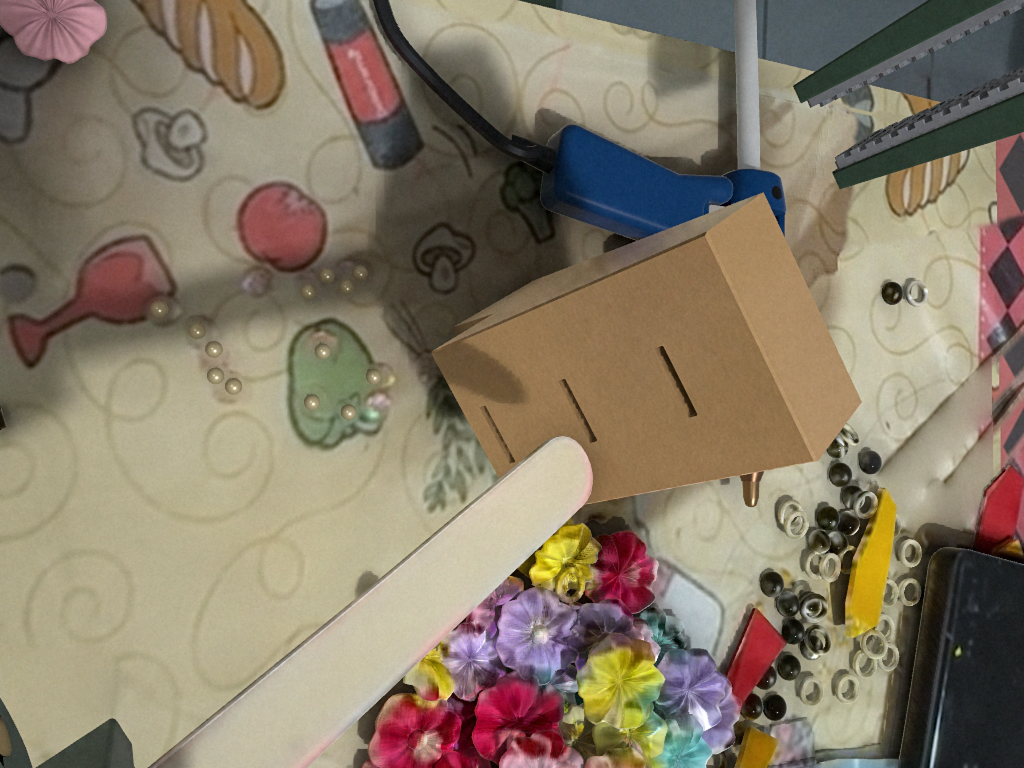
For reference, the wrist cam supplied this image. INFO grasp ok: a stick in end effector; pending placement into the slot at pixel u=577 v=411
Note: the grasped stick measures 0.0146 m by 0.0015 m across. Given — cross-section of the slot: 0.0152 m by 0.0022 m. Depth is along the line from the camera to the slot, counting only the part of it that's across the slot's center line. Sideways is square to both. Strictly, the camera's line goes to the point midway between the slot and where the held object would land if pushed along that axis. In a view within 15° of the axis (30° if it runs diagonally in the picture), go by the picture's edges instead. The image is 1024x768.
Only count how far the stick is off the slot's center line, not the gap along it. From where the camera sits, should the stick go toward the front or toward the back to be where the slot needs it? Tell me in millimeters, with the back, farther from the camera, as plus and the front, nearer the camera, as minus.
+5.3 mm
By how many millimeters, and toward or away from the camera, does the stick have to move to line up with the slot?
5.3 mm away from the camera.
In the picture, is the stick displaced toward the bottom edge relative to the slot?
Yes
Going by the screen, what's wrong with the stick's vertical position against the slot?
It's low
